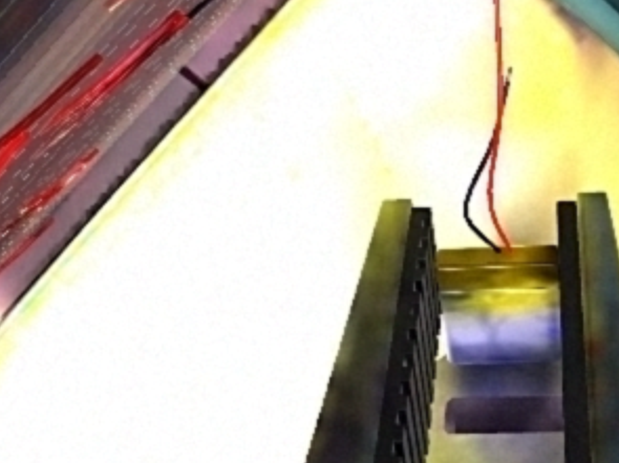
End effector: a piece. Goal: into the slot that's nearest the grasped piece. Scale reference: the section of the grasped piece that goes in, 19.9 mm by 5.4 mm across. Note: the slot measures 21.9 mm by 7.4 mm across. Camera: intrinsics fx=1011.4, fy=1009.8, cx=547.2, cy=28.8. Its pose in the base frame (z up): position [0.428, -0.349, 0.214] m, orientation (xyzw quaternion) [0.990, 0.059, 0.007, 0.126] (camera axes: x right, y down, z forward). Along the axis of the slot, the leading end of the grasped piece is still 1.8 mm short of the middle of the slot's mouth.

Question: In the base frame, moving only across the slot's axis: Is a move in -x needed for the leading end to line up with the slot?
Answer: No
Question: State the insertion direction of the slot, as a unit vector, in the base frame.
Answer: [0.14, -0.97, -0.21]
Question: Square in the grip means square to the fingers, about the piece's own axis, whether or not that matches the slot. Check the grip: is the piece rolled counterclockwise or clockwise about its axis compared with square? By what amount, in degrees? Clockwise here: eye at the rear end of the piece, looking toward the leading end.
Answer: 0°
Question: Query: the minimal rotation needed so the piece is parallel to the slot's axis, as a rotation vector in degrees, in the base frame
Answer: [-17, -2, 0]
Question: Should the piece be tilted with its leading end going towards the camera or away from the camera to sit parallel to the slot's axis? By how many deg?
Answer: Towards, 17°
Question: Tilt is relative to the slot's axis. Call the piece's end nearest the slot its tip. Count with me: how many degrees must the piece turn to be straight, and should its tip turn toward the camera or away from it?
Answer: 17 degrees, toward the camera.
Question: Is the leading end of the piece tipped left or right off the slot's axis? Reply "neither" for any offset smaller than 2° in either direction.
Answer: neither
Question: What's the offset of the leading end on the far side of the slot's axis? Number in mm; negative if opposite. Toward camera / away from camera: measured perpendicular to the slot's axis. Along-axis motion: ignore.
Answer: 12.4
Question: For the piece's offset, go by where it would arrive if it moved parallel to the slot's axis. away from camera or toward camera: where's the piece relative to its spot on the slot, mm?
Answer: away from camera, 12.4 mm
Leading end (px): x=506, y=350
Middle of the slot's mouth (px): x=512, y=414
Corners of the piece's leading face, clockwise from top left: x=449, y=338, x=564, y=334, x=565, y=363, x=447, y=367
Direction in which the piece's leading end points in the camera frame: [0.02, 0.72, 0.69]
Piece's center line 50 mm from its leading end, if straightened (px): x=492, y=99
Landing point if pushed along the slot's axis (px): x=507, y=358
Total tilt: 17°
